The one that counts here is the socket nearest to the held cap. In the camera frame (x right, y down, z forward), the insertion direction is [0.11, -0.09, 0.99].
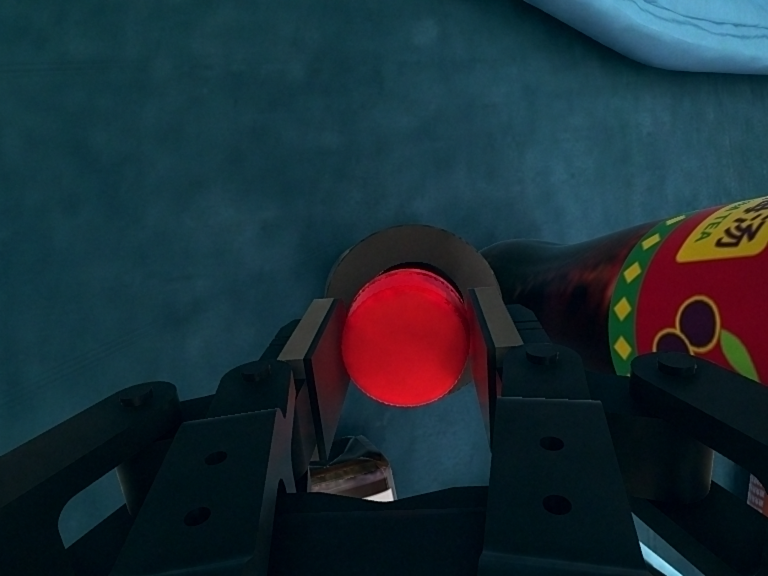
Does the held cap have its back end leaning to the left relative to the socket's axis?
no
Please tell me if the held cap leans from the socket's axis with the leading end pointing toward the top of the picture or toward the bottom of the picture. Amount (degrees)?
10° up
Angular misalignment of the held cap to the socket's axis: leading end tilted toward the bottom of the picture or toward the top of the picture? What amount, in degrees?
10° up
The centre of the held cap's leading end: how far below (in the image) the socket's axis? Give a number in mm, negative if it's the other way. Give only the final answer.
0.3
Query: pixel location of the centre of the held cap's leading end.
(407,326)
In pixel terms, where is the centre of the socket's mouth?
(412,314)
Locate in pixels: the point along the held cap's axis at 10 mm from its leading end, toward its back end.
(407,340)
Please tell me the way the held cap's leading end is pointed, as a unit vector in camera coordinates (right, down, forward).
[0.06, -0.26, 0.96]
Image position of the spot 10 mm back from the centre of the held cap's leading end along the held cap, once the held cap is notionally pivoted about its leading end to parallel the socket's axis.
(405,333)
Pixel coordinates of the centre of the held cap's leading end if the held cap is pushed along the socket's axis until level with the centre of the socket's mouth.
(411,315)
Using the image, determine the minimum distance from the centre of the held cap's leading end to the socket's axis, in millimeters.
0.3
